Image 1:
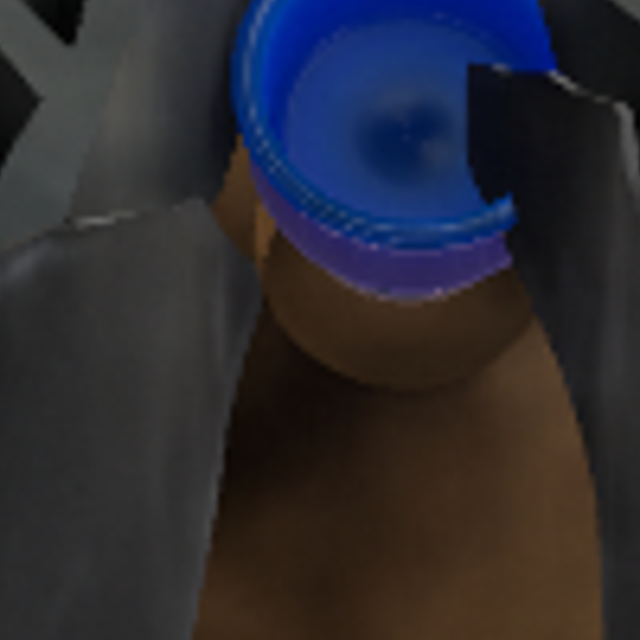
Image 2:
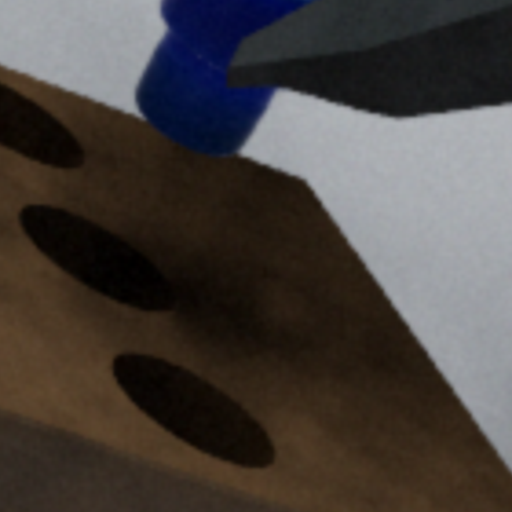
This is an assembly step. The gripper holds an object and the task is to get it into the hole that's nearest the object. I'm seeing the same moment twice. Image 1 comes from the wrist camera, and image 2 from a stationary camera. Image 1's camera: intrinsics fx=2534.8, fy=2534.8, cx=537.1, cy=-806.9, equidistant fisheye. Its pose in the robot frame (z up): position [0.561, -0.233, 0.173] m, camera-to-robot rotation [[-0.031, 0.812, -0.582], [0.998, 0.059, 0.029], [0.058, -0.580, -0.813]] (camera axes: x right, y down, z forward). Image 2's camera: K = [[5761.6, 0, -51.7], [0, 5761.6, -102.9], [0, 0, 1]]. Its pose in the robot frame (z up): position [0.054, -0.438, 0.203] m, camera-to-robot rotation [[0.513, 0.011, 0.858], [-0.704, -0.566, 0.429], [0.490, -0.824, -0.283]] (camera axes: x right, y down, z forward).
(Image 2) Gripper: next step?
Swing the object's tail end 2 degrees to the right and 4 degrees further from the camera, pivoting on its lower end. Shift the object 1 mm nearer to the camera. Then push it straight in.
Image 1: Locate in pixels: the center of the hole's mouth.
(405, 242)
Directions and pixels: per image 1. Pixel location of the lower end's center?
(406, 201)
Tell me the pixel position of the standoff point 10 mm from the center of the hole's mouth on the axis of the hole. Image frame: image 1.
(407, 205)
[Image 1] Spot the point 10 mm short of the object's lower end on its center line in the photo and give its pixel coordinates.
(411, 141)
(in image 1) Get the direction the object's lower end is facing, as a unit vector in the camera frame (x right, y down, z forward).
[-0.07, 0.64, 0.76]
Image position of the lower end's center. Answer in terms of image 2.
(183, 127)
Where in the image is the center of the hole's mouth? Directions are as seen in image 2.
(97, 258)
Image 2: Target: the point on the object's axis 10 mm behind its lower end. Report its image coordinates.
(232, 40)
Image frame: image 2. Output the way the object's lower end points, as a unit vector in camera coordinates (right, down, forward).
[-0.44, 0.83, 0.35]
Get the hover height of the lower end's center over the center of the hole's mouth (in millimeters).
15
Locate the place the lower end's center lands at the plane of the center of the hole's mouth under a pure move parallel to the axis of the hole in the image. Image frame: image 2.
(103, 257)
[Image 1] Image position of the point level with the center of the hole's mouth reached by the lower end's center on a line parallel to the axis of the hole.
(404, 259)
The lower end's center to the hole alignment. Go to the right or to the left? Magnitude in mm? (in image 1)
0 mm
